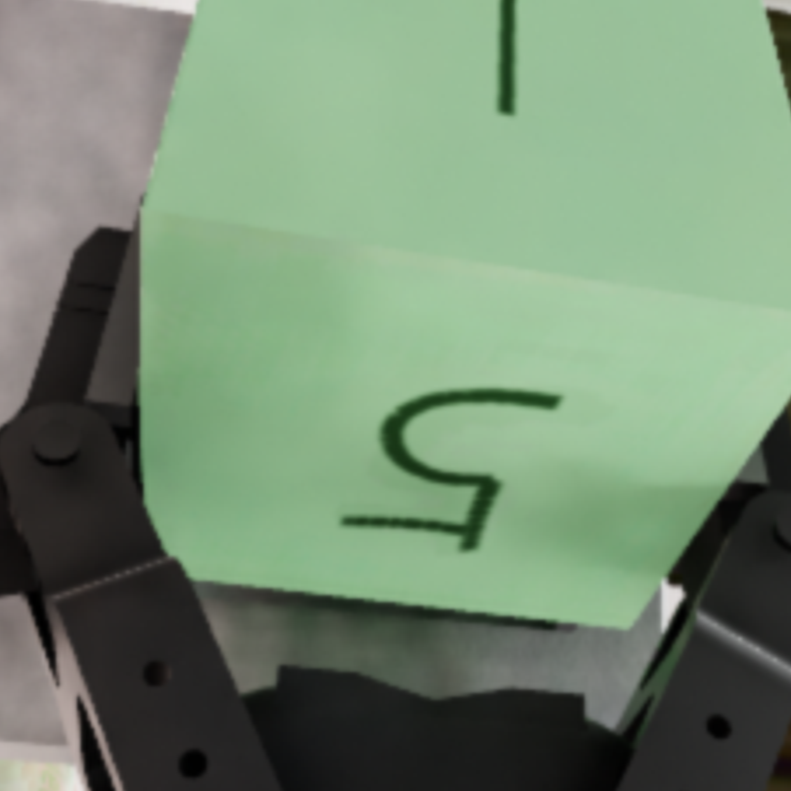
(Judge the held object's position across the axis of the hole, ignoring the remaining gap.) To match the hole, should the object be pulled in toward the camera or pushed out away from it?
Pushed out

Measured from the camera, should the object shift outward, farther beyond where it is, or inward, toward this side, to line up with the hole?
Outward

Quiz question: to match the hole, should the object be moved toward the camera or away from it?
Away from it

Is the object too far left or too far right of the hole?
right

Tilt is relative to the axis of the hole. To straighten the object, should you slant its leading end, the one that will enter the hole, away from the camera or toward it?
away

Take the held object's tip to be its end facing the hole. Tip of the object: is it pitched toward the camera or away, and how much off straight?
Toward, 14°

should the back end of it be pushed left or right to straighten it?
left
